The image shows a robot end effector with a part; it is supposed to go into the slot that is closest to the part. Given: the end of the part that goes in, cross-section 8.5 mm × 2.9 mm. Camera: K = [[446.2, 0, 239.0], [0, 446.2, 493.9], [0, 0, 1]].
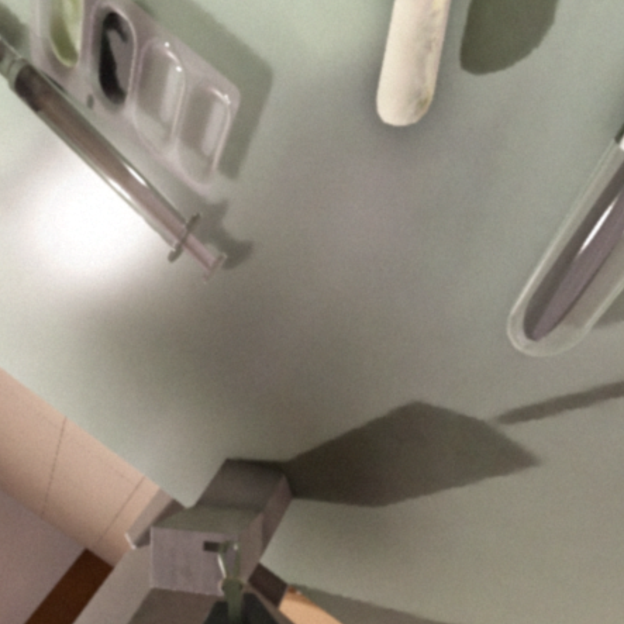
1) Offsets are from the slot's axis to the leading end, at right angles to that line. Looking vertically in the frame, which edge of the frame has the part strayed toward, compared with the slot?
The top edge
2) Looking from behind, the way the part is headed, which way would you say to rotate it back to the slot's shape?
Clockwise.
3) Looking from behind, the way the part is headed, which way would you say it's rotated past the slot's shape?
Counterclockwise.
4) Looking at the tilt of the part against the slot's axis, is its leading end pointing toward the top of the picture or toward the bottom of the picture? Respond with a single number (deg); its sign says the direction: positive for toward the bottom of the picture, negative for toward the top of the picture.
-2
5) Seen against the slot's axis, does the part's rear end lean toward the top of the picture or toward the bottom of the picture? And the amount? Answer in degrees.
2° down
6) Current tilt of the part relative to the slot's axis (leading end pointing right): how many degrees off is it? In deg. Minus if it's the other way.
-15
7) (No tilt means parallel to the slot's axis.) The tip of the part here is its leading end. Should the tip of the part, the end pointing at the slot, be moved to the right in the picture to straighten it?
Yes
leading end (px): (229, 543)
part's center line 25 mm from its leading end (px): (230, 565)
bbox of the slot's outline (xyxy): [203, 540, 227, 553]
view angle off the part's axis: 16°
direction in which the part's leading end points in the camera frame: [-0.04, -0.18, 0.98]
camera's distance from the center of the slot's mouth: 17.7 cm
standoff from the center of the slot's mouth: 1.9 mm
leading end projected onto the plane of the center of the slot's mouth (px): (230, 542)
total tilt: 15°
